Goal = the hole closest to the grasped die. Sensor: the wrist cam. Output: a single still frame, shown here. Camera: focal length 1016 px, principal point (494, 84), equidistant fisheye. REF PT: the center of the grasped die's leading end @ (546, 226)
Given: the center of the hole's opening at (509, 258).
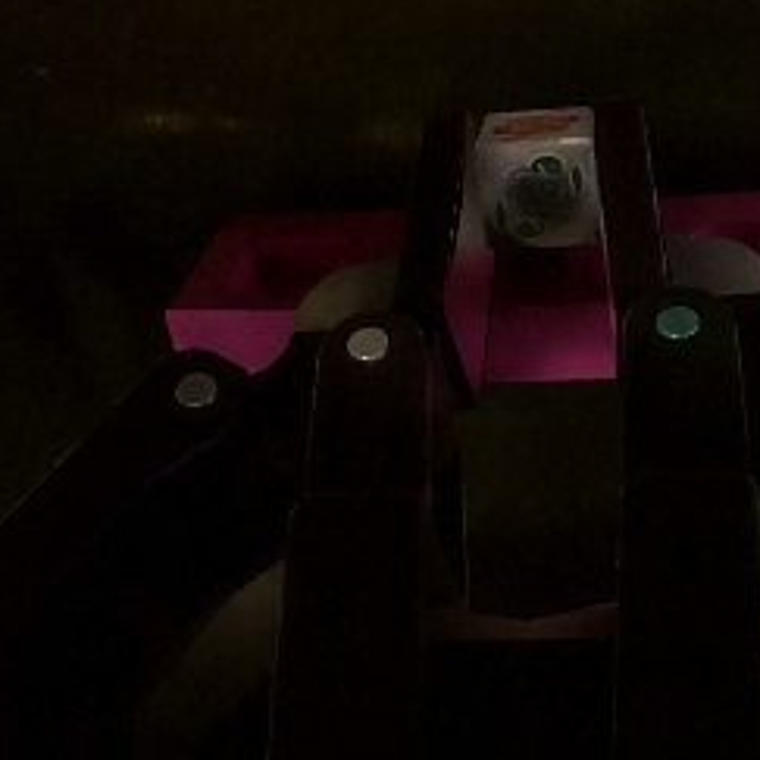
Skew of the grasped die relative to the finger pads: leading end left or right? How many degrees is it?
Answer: left, 1°
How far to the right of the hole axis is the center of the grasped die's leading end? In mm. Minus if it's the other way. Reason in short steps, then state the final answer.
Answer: Leading end at (546, 226), hole at (509, 258)
Gap along the axis ≈ 8.5 mm
Pushed straight in, it lands at (550, 277)
Its miss has a component of 38.8 px right
Scale that way ≈ 6.71 px/mm
Offset = 38.8 / 6.71 = 5.8 mm
So: 5.8
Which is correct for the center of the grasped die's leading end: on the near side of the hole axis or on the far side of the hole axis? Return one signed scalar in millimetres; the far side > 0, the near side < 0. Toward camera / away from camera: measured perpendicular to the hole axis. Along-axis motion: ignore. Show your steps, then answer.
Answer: Leading end at (546, 226), hole at (509, 258)
Gap along the axis ≈ 8.5 mm
Pushed straight in, it lands at (550, 277)
Its miss has a component of 22.6 px to the near side
Scale that way ≈ 3.33 px/mm
Offset = 22.6 / 3.33 = 6.8 mm
So: -6.8
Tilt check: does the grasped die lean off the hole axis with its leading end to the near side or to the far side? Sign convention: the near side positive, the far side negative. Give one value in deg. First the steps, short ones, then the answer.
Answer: Leading end at (546, 226)
10 mm back along its center line: (540, 161)
If it were straight, that would be at (541, 163)
The difference has a component of 2.6 px to the far side
At about 2.94 px/mm, that's 2.6 / 2.94 = 0.9 mm
Its tail end leans asin(0.9 / 10) = 5° that way, so its leading end points to the near side
So: 5
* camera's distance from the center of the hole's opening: 15.5 cm
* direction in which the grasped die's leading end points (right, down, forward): [0.10, 0.96, 0.25]
